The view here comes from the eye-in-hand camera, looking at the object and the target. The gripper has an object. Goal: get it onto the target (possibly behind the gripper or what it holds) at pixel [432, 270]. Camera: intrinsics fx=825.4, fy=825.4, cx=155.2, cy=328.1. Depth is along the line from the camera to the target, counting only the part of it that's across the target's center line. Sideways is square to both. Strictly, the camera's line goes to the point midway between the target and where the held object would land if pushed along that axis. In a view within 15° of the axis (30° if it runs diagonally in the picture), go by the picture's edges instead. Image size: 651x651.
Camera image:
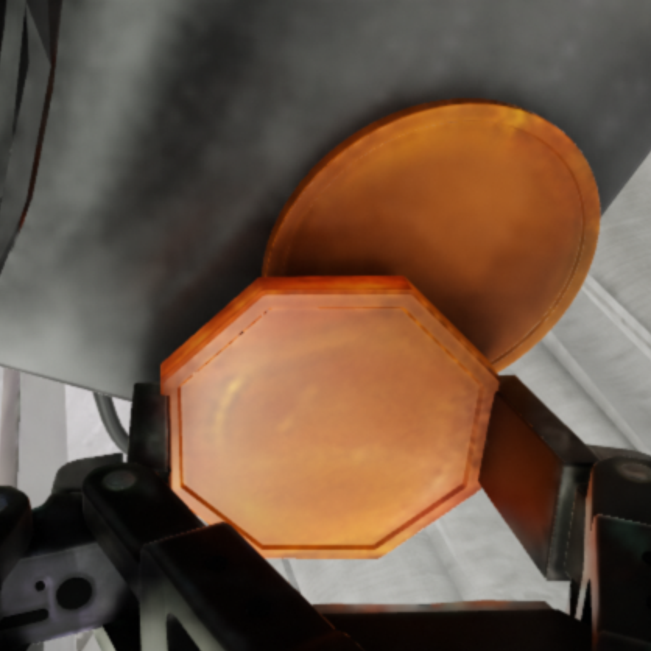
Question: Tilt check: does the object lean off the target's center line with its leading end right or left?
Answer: Right
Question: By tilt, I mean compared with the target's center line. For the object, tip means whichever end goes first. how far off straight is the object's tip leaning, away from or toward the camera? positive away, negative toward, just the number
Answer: +8°
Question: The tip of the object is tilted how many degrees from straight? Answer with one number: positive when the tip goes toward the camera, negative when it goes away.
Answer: -8°
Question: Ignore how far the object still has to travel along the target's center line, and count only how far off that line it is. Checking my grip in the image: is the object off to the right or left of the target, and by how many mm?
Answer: Left, 33 mm
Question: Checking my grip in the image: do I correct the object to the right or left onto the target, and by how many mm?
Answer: Right, 33 mm
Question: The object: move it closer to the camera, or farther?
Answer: Closer
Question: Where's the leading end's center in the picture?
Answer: (320, 417)
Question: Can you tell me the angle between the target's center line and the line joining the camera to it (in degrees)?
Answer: 38 degrees
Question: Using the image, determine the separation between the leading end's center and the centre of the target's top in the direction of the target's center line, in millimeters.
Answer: 10 mm
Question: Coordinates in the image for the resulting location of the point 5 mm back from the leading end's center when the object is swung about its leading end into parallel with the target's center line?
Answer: (327, 434)
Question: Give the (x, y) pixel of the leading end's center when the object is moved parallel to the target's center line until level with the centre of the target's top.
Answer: (307, 388)
